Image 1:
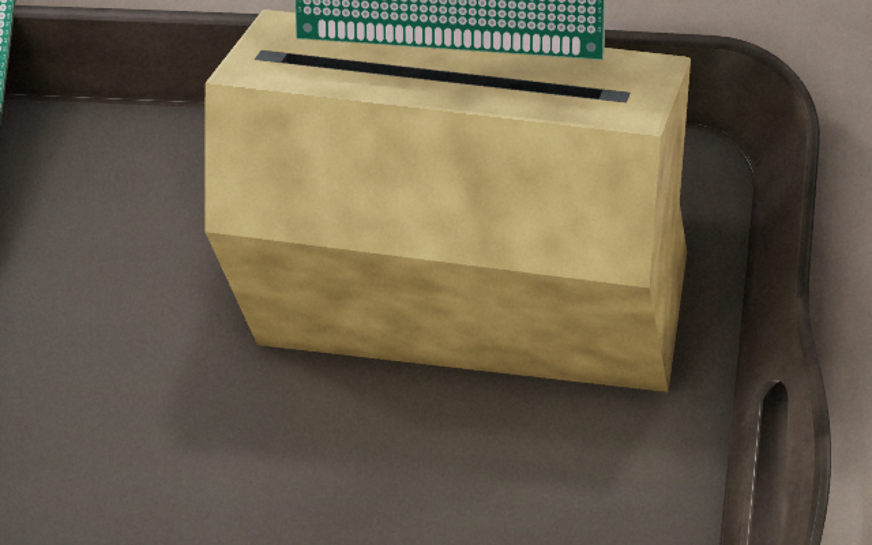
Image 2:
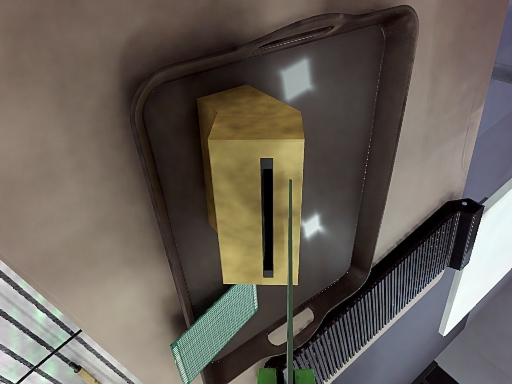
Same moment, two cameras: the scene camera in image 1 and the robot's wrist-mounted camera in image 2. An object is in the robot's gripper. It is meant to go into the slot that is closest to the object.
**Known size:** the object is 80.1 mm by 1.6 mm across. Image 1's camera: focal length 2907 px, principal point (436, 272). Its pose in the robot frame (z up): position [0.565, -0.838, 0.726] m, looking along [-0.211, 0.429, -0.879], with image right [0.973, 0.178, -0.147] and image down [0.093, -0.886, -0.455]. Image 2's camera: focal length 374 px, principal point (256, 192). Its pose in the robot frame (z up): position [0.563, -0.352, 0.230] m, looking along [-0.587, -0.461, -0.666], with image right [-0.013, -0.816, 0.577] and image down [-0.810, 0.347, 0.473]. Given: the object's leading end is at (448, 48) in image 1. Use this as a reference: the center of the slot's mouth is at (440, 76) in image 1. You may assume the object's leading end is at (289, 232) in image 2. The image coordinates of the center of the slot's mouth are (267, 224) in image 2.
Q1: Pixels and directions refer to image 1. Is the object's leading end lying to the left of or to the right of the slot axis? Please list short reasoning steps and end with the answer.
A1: Leading end at (448, 48), slot at (440, 76)
Gap along the axis ≈ 13.5 mm
Pushed straight in, it lands at (446, 97)
Its miss has a component of 6.5 px to the right
Scale that way ≈ 3.85 px/mm
Offset = 6.5 / 3.85 = 1.7 mm
=> right
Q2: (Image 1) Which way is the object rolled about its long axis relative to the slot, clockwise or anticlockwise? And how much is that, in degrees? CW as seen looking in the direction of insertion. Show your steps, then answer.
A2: Across its leading end, its midline runs from (297, 38) to (603, 59)
Matched to the slot, that would run from (297, 37) to (603, 59)
So it's rolled about 0°
=> 0°
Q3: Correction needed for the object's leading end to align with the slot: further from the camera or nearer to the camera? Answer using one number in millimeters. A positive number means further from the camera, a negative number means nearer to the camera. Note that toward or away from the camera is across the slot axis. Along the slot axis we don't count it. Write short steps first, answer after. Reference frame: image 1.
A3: Image 1: leading end at (448, 48), slot at (440, 76)
Image 2: leading end at (289, 232), slot at (267, 224)
Let g be the gap along the axis, d the offset away from image 1's camera, and s the offset to the right in image 1
s ≈ 1.7 mm
In image 1 it looks 7.1 mm out along the axis: 0.93 g + 0.37 d = 7.1
In image 2 it looks 13.9 mm across the axis (right is positive): -0.97 d - 0.24 s = 13.9
Solving: g = 13.5 mm, d = -14.8 mm
=> 14.8
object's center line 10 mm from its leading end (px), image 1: (448, 11)
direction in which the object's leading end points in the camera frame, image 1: [0.00, 0.91, 0.40]
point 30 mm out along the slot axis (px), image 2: (266, 255)
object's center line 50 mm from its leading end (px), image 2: (289, 297)
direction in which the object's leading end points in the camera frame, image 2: [0.07, -0.59, 0.81]
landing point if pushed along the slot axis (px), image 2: (289, 219)
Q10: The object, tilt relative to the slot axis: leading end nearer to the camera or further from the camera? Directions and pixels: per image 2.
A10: nearer
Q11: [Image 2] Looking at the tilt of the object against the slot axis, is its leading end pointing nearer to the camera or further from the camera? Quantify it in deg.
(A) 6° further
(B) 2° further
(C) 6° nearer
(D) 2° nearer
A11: D
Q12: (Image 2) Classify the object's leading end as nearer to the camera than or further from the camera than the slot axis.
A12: nearer
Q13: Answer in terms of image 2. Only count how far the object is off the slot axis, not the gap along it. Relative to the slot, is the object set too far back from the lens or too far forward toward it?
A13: Too far forward toward the lens, 4.5 mm.
